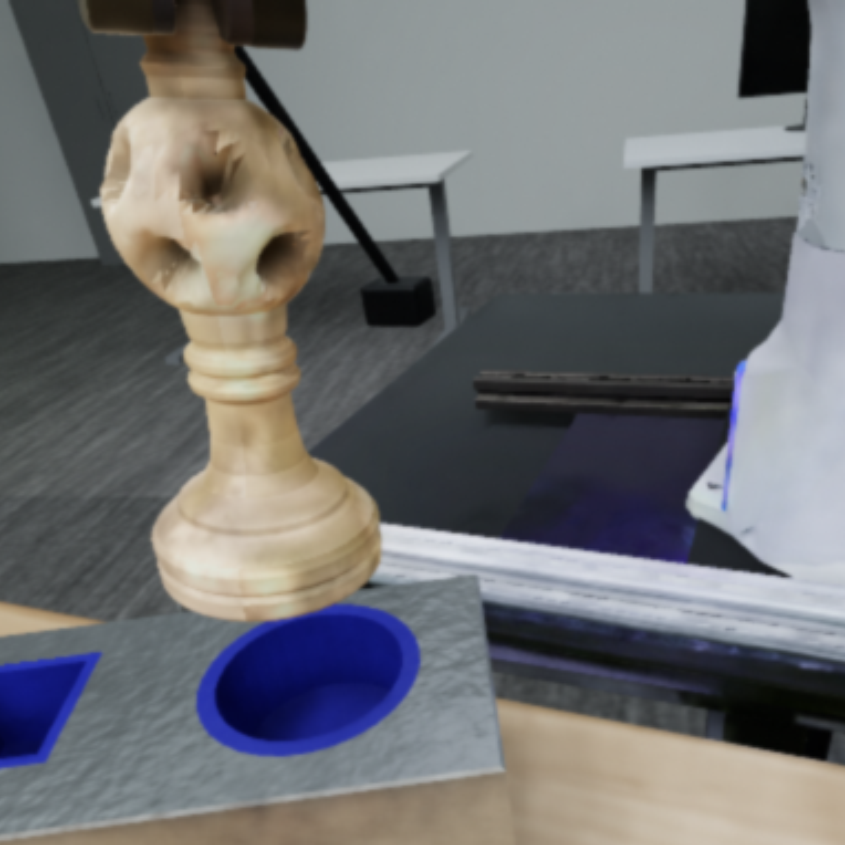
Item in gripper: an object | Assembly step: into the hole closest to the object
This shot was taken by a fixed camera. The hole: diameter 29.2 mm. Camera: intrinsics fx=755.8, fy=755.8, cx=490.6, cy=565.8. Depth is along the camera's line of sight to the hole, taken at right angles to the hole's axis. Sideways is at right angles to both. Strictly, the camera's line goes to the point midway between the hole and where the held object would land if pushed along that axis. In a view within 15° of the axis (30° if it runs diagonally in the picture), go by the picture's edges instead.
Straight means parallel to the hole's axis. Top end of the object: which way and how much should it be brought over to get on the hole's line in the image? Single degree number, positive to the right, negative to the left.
-7°

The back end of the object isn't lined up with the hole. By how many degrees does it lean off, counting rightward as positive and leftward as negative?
+7°

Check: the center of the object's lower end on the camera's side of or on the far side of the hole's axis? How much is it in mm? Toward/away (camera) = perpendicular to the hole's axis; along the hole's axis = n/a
5.5 mm to the camera's side

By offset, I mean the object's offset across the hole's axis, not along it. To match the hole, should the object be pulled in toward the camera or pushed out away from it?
Pushed out
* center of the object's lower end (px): [275, 562]
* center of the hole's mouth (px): [310, 671]
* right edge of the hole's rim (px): [399, 642]
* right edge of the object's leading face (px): [379, 543]
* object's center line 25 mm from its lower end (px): [247, 379]
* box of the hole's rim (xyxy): [215, 614, 402, 741]
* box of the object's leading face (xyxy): [162, 511, 382, 625]
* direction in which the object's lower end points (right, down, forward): [-0.02, 0.84, 0.54]
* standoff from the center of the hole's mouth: 23.9 mm
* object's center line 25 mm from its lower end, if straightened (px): [221, 382]
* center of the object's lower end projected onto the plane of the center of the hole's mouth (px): [315, 693]
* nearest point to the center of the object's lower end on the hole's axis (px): [271, 542]
